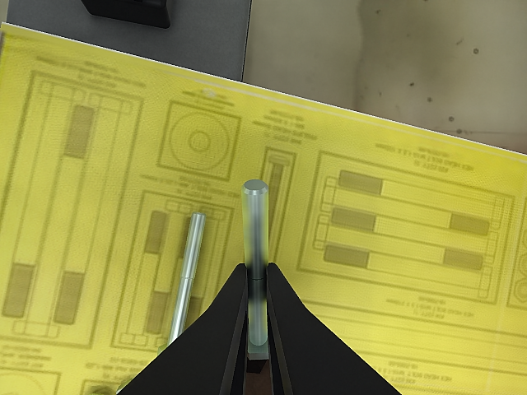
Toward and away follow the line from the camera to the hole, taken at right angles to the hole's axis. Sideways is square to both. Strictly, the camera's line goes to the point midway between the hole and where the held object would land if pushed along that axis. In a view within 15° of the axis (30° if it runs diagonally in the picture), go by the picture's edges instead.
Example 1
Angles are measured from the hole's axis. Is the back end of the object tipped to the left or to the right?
left
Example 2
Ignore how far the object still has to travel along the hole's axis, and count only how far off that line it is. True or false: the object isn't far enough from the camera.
False
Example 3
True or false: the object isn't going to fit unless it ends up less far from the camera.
True
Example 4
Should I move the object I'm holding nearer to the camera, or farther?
I should move it nearer.
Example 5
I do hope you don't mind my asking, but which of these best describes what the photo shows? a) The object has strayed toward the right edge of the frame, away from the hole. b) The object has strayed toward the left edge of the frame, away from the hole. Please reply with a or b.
a
